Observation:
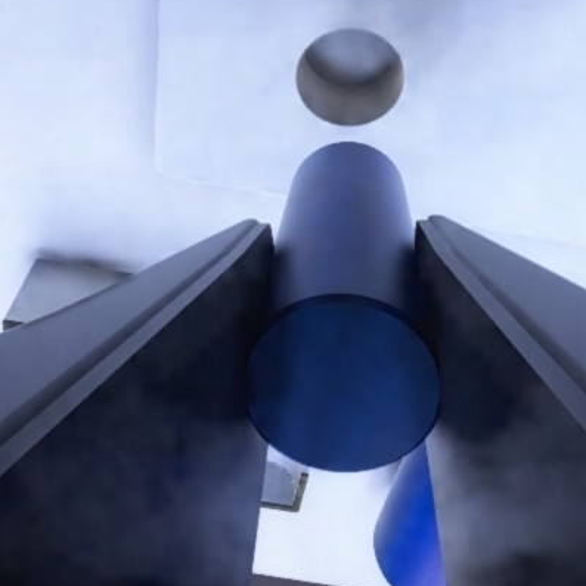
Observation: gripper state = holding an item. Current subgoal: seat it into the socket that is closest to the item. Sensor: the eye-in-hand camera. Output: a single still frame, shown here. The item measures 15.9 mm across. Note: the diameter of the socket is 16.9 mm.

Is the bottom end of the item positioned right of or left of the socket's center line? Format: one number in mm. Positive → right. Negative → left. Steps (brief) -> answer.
Leading end at (347, 196), socket at (349, 79)
Gap along the axis ≈ 24.2 mm
Pushed straight in, it lands at (350, 110)
Its miss has a component of 2.0 px right
Scale that way ≈ 6.2 px/mm
Offset = 2.0 / 6.2 = 0.3 mm
Final answer: 0.3
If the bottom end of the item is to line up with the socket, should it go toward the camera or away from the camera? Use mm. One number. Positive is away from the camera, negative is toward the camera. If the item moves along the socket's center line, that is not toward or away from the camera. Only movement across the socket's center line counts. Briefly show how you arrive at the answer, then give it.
Leading end at (347, 196), socket at (349, 79)
Gap along the axis ≈ 24.2 mm
Pushed straight in, it lands at (350, 110)
Its miss has a component of 30.6 px away from the camera
Scale that way ≈ 5.52 px/mm
Offset = 30.6 / 5.52 = 5.5 mm
Final answer: -5.5
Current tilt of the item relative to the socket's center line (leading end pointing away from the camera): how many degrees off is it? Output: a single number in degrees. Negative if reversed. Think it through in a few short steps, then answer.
Leading end at (347, 196)
30 mm back along its center line: (344, 285)
If it were straight, that would be at (341, 360)
The difference has a component of 64.3 px toward the camera
At about 6.75 px/mm, that's 64.3 / 6.75 = 9.5 mm
Its back end leans asin(9.5 / 30) = 18° that way, so its leading end points away from the camera
Final answer: 18
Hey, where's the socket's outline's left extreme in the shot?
(296, 78)
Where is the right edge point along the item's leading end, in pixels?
(405, 198)
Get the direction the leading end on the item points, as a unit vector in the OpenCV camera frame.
[0.09, -0.34, 0.94]
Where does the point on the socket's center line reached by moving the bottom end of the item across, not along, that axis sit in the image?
(346, 163)
